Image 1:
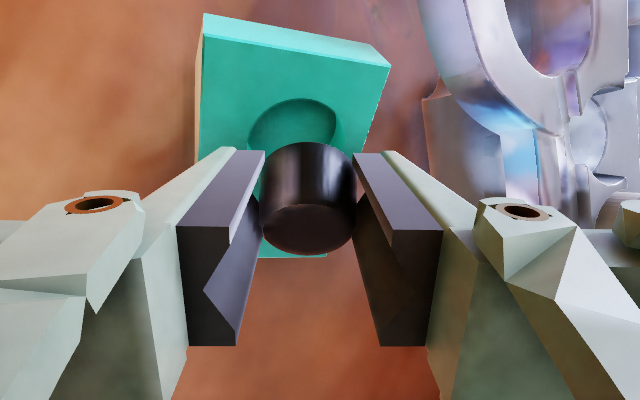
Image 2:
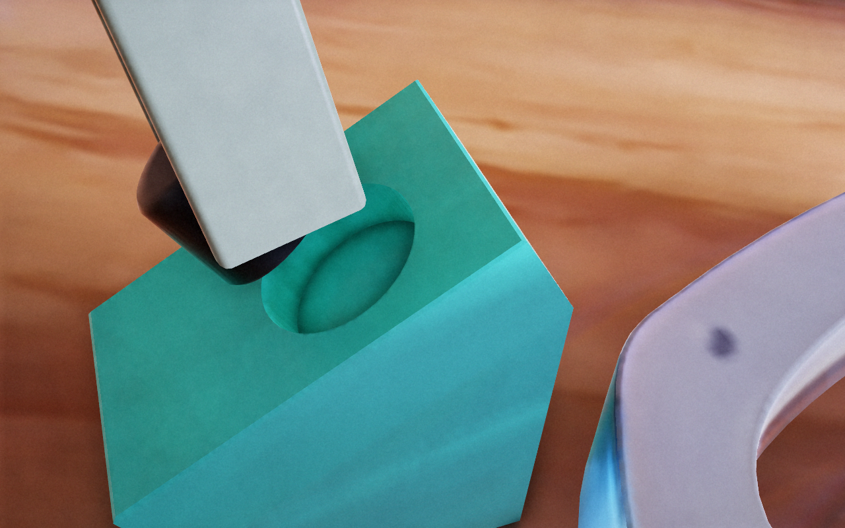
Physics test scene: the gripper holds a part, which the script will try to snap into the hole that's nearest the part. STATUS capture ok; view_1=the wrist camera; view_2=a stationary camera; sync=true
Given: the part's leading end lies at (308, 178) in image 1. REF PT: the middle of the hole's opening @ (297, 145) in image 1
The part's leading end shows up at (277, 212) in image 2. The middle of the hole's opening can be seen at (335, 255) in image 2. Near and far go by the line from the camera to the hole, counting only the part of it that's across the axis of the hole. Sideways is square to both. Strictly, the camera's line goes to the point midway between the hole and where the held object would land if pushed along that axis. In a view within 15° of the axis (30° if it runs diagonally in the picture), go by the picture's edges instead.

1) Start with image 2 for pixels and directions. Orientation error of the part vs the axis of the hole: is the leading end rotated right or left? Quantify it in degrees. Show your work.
Leading end at (277, 212)
10 mm back along its center line: (230, 178)
If it were straight, that would be at (241, 175)
The difference has a component of 10.0 px left
At about 6.29 px/mm, that's 10.0 / 6.29 = 1.6 mm
Its back end leans asin(1.6 / 10) = 9° that way, so its leading end points right
Answer: 9° right

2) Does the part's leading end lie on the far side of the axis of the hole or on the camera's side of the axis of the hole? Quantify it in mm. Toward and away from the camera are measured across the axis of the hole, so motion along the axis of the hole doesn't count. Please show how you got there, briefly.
Image 2: leading end at (277, 212), hole at (335, 255)
Image 1: leading end at (308, 178), hole at (297, 145)
Let g be the gap along the axis, d the offset away from image 2's camera, and s the offset to the right in image 2
s ≈ -2.0 mm
In image 2 it looks 11.8 mm out along the axis: 0.77 g + 0.64 d = 11.8
In image 1 it looks -0.1 mm across the axis (right is positive): -0.97 d + 0.23 s = -0.1
Solving: g = 15.6 mm, d = -0.4 mm
Answer: 0.4 mm to the camera's side

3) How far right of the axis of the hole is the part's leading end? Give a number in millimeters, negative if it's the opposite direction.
-2.0

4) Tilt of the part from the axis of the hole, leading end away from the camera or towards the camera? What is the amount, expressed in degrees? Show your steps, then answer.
Leading end at (277, 212)
10 mm back along its center line: (230, 178)
If it were straight, that would be at (241, 175)
The difference has a component of 7.0 px away from the camera
At about 3.42 px/mm, that's 7.0 / 3.42 = 2.0 mm
Its back end leans asin(2.0 / 10) = 12° that way, so its leading end points towards the camera
Answer: 12° towards
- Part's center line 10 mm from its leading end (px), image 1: (307, 204)
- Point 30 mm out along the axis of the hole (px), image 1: (317, 204)
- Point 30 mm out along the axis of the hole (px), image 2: (232, 148)
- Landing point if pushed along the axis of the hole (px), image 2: (328, 264)
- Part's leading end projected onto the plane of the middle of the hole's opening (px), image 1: (298, 150)

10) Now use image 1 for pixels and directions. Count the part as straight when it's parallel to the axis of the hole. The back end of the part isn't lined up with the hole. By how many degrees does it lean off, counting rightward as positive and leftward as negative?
-14°
